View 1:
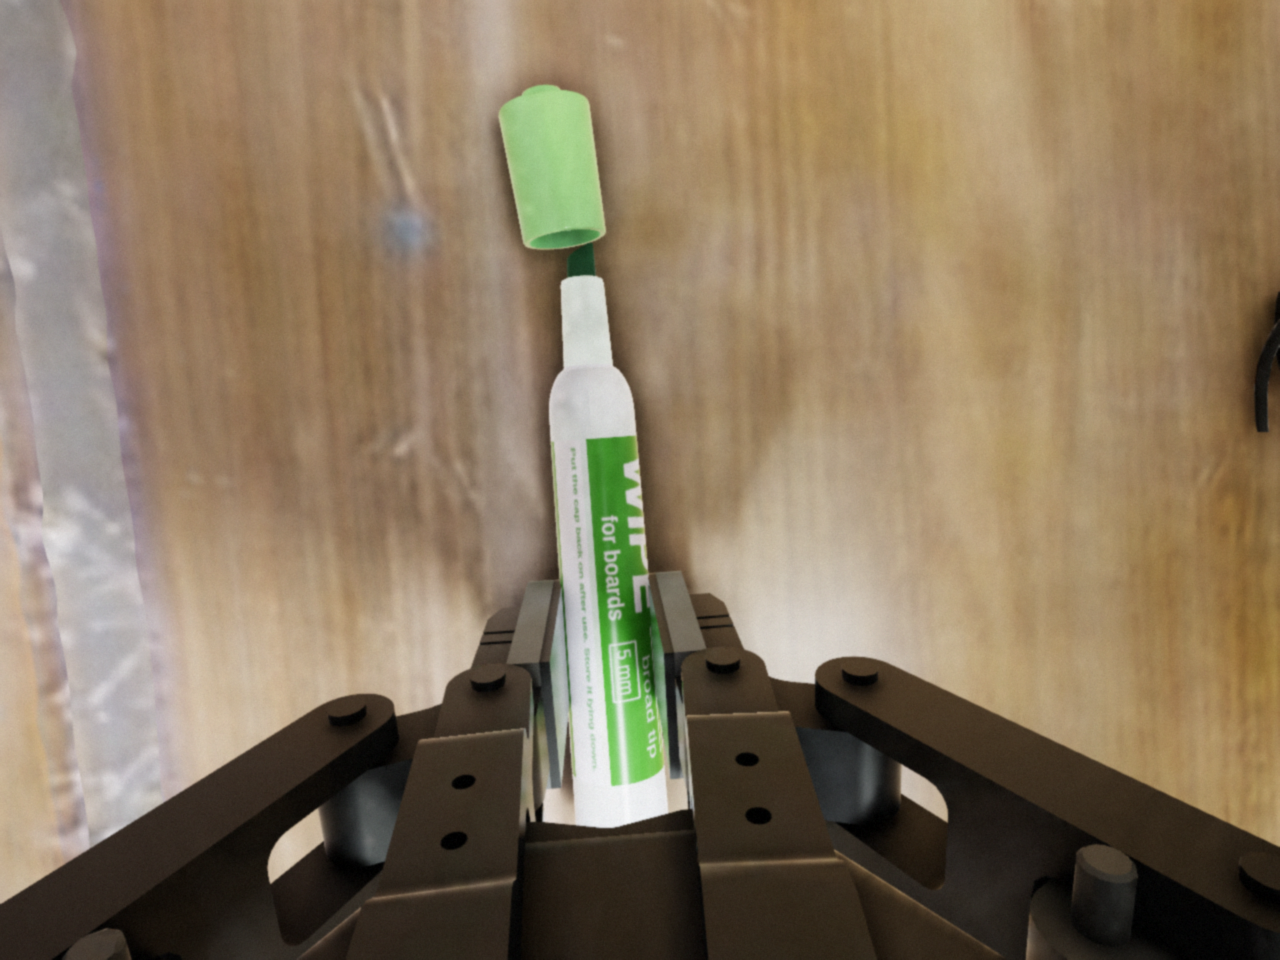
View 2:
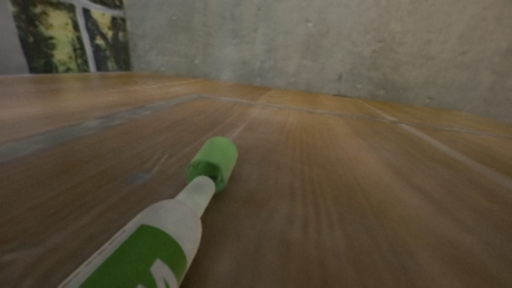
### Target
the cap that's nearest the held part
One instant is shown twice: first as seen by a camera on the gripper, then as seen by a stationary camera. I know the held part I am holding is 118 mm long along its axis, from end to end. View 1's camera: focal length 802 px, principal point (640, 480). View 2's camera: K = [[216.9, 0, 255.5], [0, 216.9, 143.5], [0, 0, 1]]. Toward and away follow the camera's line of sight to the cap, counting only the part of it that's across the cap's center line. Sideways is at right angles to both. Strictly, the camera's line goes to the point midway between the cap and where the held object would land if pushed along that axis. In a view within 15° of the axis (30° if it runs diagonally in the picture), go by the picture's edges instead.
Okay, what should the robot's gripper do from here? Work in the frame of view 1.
Swing the held part's rear end 5 degrees to the right, pivoting on its leading end. Move the held part 3.4 mm to the left. Then push it straight in.
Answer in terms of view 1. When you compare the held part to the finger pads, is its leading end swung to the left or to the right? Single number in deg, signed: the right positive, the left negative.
0
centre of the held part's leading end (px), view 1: (584, 243)
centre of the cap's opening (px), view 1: (565, 239)
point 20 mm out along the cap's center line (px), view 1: (582, 345)
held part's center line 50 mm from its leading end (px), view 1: (603, 509)
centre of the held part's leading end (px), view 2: (213, 176)
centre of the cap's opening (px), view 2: (205, 177)
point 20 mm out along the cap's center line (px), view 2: (185, 211)
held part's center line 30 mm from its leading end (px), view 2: (170, 235)
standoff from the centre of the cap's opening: 1.7 mm
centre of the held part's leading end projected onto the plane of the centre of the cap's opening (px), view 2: (214, 174)
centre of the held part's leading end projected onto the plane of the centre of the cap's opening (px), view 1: (582, 234)
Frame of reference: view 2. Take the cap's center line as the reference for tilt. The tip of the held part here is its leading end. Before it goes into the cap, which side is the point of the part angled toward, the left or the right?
It's angled toward the right.
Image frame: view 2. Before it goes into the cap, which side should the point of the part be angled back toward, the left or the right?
It should be angled back toward the left.
